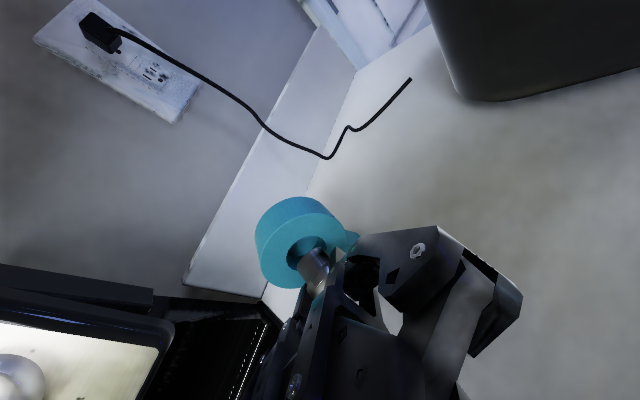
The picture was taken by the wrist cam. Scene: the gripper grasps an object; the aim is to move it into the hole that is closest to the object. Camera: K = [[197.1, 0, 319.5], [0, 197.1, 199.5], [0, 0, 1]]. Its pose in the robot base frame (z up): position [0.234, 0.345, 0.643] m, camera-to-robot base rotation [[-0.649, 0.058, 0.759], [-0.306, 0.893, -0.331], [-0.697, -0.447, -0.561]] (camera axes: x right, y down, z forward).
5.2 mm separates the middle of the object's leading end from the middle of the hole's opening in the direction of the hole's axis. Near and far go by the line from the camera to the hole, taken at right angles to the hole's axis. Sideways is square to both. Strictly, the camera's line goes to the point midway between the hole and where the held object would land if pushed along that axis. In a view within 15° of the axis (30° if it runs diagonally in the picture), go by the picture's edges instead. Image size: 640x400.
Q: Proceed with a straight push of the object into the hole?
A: No. Swing the object's tail end 9.8° to the left and 22.3° nearer to the camera, pivoting on its leading end. Then push it straight in.

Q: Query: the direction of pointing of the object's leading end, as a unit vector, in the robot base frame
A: [0.77, -0.50, 0.41]

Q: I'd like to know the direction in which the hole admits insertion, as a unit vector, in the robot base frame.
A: [0.86, -0.51, 0.00]

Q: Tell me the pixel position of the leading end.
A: (309, 258)

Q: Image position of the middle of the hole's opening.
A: (307, 254)

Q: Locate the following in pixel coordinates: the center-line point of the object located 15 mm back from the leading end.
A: (321, 273)

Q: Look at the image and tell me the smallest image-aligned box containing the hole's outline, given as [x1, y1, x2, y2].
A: [286, 235, 326, 271]

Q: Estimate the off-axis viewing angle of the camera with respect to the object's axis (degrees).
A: 68.9

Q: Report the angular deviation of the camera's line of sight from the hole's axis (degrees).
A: 44.9

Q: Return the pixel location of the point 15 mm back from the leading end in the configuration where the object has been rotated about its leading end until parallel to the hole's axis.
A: (316, 271)

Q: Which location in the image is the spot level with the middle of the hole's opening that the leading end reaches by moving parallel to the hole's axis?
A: (307, 254)

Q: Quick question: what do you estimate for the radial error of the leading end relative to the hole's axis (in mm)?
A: 0.2

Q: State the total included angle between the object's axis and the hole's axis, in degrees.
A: 24.3
